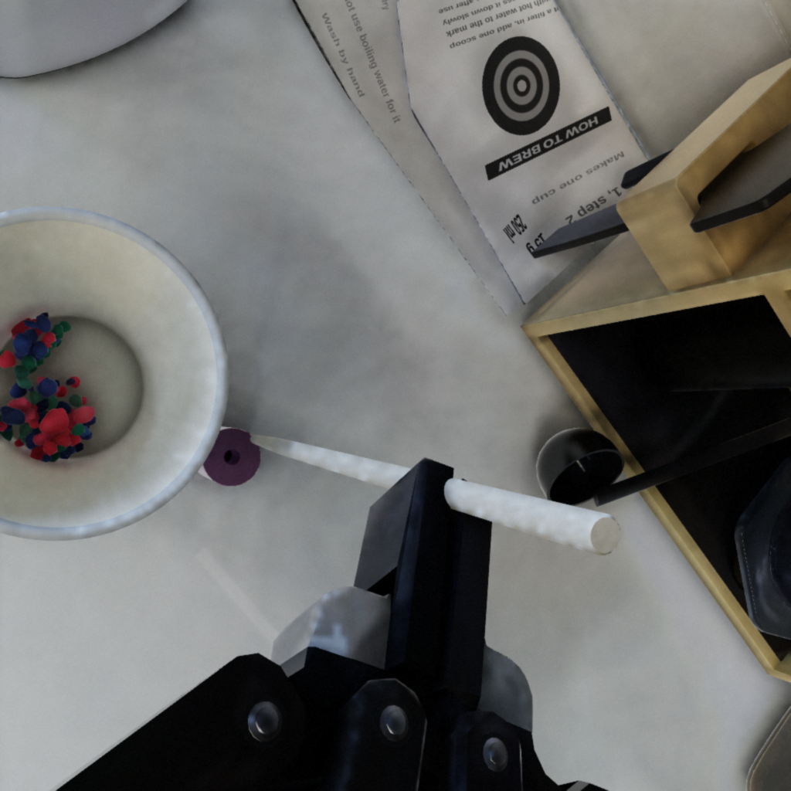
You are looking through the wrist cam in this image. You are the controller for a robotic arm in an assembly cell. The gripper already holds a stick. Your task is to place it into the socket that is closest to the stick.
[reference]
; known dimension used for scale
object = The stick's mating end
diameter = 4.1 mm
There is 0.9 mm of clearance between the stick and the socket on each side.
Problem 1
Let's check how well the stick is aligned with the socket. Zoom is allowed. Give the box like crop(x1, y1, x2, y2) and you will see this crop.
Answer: crop(200, 400, 300, 500)
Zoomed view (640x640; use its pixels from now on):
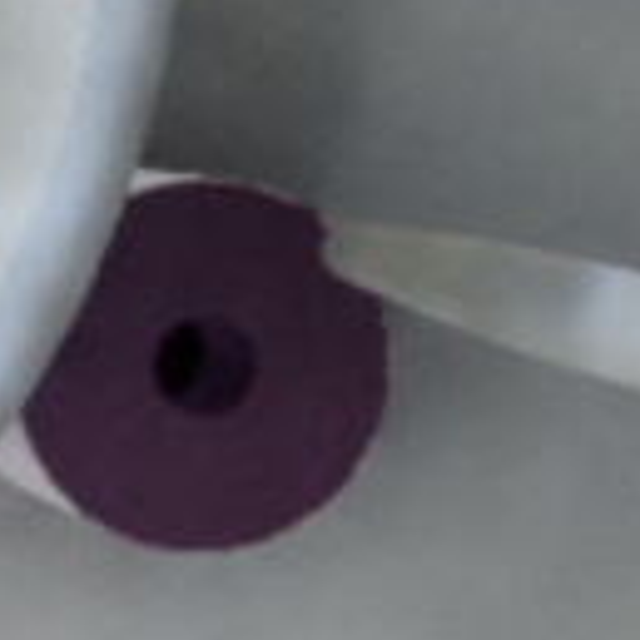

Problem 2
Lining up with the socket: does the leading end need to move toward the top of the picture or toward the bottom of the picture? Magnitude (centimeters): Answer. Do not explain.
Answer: down, 0.7 cm

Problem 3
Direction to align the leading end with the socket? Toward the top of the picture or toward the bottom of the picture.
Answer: down

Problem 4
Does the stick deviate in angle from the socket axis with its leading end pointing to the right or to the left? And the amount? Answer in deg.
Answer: 0°

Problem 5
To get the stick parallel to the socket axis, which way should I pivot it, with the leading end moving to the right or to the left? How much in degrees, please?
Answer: 0°

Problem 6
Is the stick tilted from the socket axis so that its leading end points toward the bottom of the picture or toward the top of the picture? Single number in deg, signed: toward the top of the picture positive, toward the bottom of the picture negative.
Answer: 1

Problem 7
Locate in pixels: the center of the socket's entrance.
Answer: (206, 366)

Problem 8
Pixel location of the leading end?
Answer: (347, 250)

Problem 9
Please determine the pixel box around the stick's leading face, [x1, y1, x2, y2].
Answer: [319, 221, 375, 278]

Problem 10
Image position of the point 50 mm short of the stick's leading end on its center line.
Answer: (543, 303)

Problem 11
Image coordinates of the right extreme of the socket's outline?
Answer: (256, 365)

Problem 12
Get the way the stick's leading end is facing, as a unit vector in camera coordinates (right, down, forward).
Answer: [-0.37, 0.00, 0.93]

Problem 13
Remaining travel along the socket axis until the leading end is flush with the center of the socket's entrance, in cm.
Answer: Can't tell exactly from nearly end-on: probably 0 to 2.3 cm. A side view would settle it.

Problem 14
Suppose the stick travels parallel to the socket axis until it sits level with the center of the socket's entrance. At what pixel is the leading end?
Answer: (325, 246)
